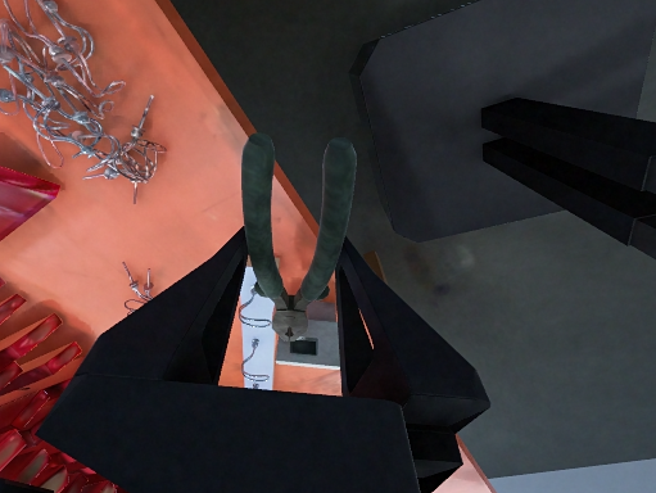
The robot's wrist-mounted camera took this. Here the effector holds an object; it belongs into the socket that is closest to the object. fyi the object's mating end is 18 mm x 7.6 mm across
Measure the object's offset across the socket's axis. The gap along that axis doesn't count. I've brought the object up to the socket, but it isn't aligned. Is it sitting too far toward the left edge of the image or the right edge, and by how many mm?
The left edge, 12.3 mm

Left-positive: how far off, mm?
12.3 mm

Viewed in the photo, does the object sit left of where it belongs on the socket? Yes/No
Yes

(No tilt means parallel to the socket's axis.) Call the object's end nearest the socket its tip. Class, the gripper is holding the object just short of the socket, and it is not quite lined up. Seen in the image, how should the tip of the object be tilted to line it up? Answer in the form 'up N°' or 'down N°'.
up 11.2°

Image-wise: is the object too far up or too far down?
Too far up

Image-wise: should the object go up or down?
Down

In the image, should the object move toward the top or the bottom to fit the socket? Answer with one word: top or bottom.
bottom
